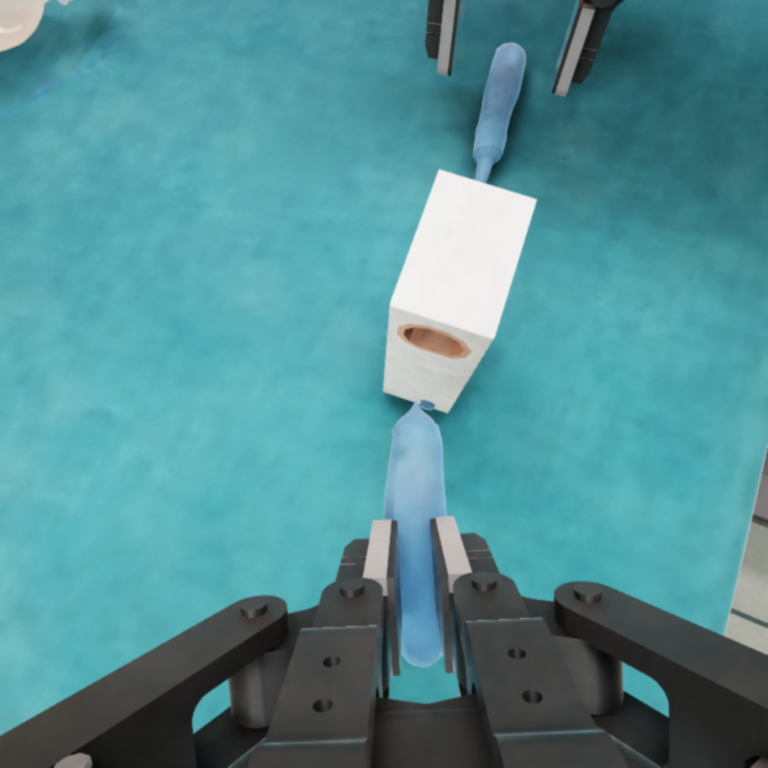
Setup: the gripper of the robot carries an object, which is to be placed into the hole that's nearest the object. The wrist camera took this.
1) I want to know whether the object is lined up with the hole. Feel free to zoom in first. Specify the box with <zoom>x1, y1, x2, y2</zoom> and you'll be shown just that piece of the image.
<zoom>130, 250, 580, 700</zoom>
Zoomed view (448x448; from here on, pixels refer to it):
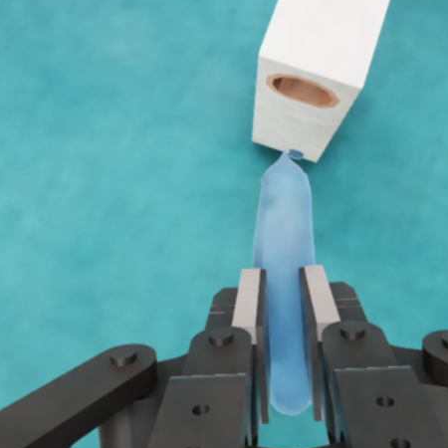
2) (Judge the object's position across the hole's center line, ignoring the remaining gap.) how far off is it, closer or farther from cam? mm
farther, 7 mm
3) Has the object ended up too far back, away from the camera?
Yes
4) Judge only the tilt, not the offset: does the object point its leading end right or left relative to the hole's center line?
Left
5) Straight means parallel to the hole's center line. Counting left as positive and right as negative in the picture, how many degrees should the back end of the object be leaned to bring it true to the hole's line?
17°
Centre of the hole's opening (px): (302, 91)
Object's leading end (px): (284, 148)
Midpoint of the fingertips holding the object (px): (284, 312)
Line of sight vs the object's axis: 76 deg
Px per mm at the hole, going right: 3.5
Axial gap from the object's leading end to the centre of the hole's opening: 16 mm
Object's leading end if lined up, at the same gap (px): (285, 142)
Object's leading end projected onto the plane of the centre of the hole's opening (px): (300, 100)
